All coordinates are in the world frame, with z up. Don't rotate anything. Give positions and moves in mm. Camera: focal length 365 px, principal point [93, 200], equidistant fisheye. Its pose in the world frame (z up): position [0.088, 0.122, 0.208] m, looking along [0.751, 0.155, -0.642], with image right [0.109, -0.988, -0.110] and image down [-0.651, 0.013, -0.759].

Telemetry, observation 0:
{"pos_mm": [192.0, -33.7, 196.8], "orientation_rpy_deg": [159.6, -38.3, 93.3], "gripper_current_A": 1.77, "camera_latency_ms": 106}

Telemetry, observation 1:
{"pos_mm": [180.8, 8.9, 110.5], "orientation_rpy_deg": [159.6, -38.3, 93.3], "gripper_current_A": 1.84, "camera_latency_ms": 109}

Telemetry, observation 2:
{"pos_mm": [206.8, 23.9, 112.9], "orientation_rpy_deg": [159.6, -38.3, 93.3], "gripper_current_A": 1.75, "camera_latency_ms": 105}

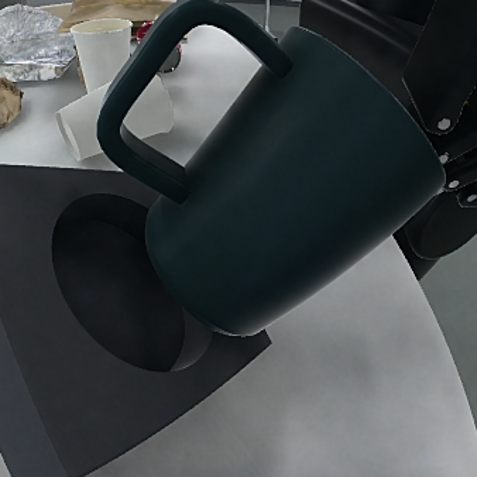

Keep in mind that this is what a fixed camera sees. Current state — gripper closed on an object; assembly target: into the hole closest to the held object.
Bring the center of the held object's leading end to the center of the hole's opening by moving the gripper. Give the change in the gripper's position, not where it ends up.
[-14.9, 27.7, 16.1]
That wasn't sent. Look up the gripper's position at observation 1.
[180.8, 8.9, 110.5]
